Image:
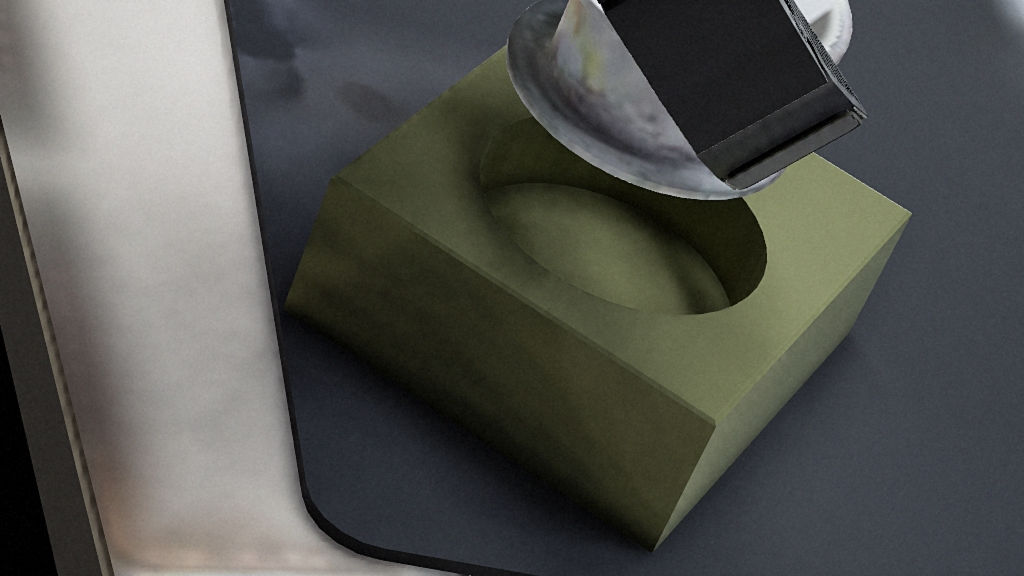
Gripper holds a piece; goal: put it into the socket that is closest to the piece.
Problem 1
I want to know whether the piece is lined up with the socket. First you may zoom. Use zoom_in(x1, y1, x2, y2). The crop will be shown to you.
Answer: zoom_in(330, 0, 880, 550)
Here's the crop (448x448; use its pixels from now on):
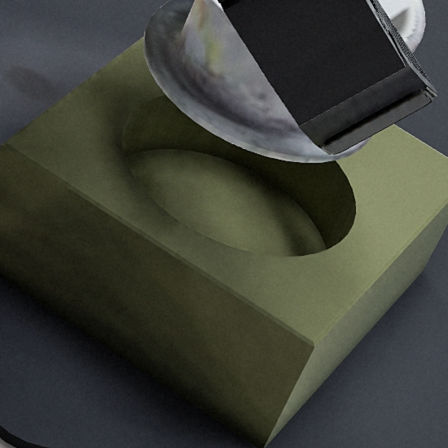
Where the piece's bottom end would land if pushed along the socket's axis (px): (227, 153)
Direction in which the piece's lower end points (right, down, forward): [-0.32, 0.69, 0.64]

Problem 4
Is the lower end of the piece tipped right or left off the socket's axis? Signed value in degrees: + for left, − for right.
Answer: 1

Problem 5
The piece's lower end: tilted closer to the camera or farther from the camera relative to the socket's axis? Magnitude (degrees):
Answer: 3° farther

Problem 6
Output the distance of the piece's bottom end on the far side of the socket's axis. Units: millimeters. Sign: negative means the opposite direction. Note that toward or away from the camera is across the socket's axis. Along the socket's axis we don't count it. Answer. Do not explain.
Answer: 4.9
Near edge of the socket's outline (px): (209, 240)
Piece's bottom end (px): (259, 80)
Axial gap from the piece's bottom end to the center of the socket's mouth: 22.1 mm
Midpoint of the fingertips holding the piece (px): (345, 43)
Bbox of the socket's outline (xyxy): [122, 92, 355, 256]

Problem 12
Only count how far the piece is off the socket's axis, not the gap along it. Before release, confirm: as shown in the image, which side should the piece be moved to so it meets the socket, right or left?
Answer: Right

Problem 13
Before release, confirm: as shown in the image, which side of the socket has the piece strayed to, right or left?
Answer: Left
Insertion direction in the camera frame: [-0.31, 0.73, 0.60]
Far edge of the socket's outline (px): (267, 108)
